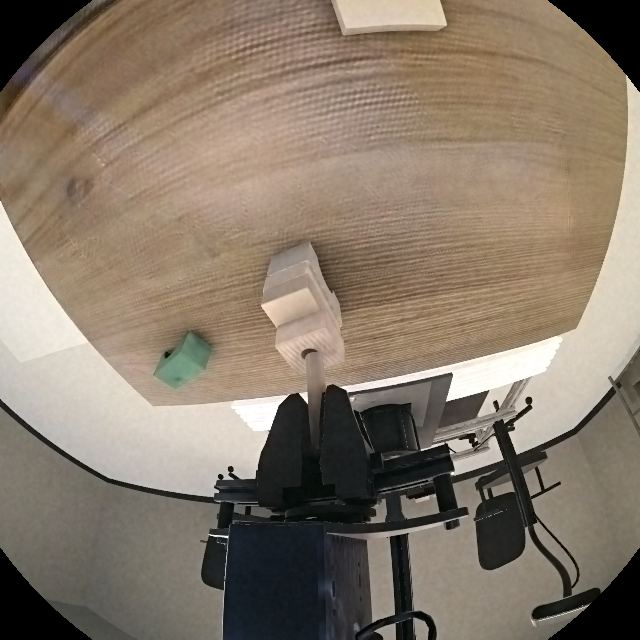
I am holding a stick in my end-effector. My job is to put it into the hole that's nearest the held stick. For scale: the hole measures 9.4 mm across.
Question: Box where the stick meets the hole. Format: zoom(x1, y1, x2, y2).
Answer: zoom(240, 320, 360, 440)
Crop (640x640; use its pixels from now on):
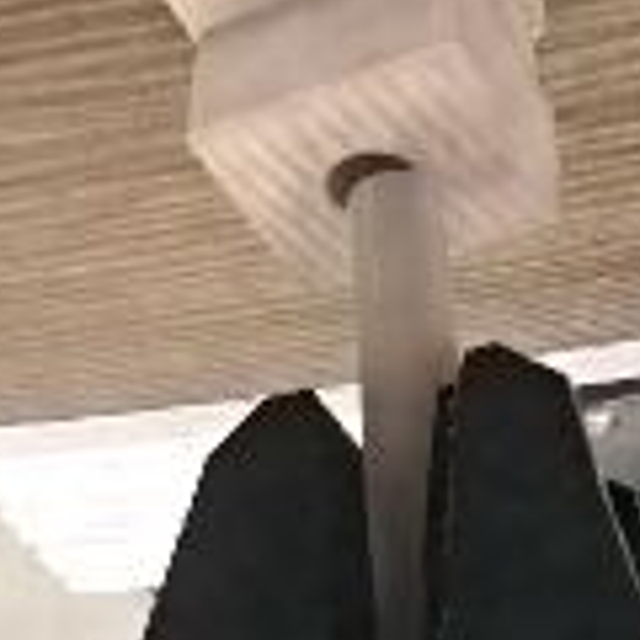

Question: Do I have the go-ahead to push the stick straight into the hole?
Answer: No. Tilt the stick's back end 3 degrees to the left and 7 degrees toward the viewer, pivoting on its leading end. Shift the stick 2 mm to the left and 6 mm away from the viewer. Then slide it straight in.

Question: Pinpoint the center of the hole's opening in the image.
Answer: (373, 186)

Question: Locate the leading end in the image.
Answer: (395, 195)

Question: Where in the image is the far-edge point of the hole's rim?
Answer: (373, 217)

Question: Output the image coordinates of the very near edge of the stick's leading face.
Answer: (395, 168)

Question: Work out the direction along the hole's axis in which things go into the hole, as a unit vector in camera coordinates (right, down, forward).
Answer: [-0.03, -0.66, 0.75]

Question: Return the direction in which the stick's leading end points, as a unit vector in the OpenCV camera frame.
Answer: [-0.08, -0.74, 0.67]

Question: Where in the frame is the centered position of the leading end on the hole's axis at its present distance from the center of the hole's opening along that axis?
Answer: (373, 232)

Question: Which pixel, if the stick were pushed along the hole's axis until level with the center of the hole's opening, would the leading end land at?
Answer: (394, 149)
